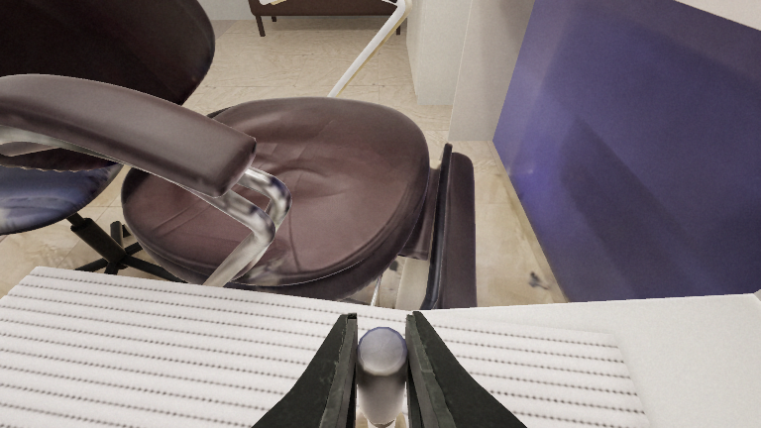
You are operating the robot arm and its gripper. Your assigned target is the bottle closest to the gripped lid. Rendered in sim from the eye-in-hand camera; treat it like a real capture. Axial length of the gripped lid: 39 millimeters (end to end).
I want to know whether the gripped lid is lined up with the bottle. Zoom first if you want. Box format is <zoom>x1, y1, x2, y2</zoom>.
<zoom>330, 318, 440, 428</zoom>
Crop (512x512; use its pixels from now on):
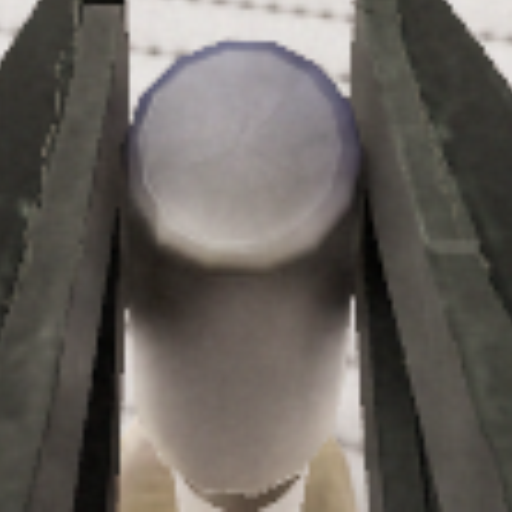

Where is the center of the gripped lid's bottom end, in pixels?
(237, 378)

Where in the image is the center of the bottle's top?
(240, 425)

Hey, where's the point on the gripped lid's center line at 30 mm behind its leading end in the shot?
(241, 206)

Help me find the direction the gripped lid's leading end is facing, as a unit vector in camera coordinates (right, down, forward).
[-0.01, 0.75, 0.66]

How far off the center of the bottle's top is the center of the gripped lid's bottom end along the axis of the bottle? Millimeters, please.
Can't tell exactly from nearly end-on: probably 3 to 18 mm. A side view would help.

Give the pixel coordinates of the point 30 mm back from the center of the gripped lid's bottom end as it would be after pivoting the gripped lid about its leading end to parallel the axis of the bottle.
(236, 247)

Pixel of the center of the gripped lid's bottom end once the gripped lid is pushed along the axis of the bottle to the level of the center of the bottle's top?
(238, 422)

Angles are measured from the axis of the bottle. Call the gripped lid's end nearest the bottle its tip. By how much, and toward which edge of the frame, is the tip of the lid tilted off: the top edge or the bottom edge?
4° toward the bottom edge

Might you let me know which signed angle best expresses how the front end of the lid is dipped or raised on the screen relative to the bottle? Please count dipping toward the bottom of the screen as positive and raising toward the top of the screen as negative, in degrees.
+4°

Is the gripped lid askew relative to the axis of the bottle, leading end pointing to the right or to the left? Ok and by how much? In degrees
left, 1°
